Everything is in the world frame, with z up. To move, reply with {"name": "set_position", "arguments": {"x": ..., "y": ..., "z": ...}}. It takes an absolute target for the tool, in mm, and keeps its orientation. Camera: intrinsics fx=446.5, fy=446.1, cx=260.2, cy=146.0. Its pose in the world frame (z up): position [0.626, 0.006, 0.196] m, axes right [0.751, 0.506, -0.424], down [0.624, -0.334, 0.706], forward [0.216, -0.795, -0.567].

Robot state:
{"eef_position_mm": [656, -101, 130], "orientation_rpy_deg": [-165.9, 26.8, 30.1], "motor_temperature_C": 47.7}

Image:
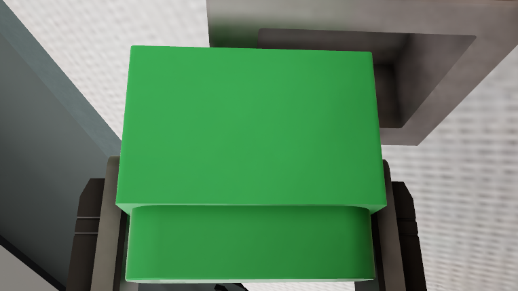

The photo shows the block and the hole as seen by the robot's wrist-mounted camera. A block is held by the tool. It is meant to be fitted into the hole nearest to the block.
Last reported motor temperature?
47.7 C

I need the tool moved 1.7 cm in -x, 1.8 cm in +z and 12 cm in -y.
{"name": "set_position", "arguments": {"x": 639, "y": -221, "z": 148}}
